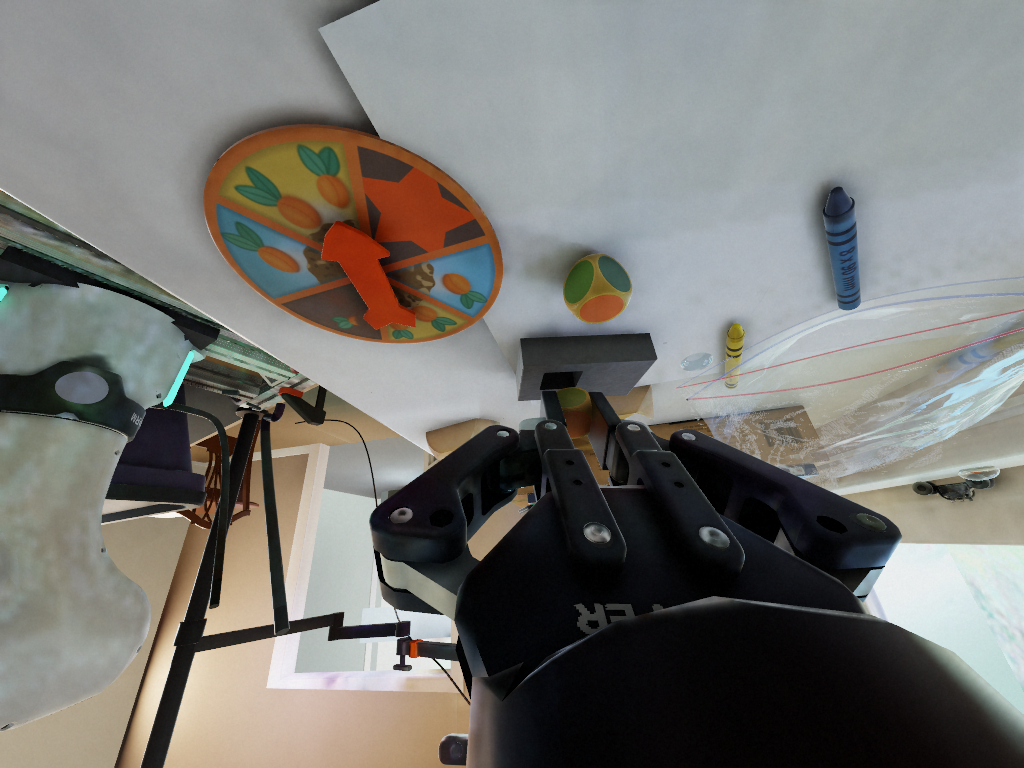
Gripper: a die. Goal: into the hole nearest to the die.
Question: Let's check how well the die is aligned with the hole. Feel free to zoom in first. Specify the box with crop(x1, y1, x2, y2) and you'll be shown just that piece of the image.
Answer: crop(490, 330, 610, 450)
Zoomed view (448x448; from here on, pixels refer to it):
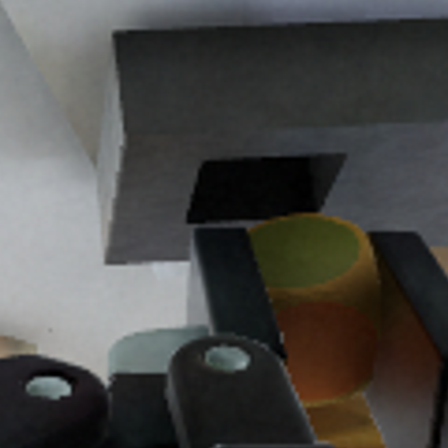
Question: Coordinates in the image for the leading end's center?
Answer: (294, 269)
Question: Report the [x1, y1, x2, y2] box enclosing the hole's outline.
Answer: [184, 152, 349, 224]
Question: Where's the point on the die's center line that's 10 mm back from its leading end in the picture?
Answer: (305, 310)
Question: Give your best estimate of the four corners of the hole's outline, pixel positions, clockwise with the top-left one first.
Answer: (201, 160), (349, 152), (317, 217), (184, 224)
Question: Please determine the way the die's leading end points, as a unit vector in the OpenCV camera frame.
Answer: [0.00, -0.52, 0.86]
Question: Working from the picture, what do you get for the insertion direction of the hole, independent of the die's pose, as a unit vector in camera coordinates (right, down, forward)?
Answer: [-0.08, -0.89, 0.44]
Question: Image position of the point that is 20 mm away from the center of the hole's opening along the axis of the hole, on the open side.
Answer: (282, 316)
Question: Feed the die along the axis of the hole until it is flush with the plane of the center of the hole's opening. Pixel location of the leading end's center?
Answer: (280, 185)
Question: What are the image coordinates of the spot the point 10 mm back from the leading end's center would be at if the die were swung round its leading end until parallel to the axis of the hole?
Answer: (305, 334)
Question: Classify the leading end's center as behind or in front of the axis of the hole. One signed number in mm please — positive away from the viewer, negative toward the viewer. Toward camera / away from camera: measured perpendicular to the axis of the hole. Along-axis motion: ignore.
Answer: -1
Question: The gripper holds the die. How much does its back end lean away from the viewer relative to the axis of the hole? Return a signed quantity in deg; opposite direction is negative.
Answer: -33
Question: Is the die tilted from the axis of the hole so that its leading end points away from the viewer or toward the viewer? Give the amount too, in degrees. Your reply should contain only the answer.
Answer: 33° away
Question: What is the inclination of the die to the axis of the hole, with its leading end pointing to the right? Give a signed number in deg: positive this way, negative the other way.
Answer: -3
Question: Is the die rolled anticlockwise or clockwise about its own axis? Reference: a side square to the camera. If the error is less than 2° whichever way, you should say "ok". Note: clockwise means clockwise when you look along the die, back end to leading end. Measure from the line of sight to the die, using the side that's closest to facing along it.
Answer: clockwise
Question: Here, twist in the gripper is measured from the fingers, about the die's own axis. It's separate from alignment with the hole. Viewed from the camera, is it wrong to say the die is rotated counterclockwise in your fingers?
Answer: No
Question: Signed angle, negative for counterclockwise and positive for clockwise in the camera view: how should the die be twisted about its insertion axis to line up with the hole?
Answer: 12°
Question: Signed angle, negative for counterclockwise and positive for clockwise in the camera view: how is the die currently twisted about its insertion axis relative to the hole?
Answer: -12°
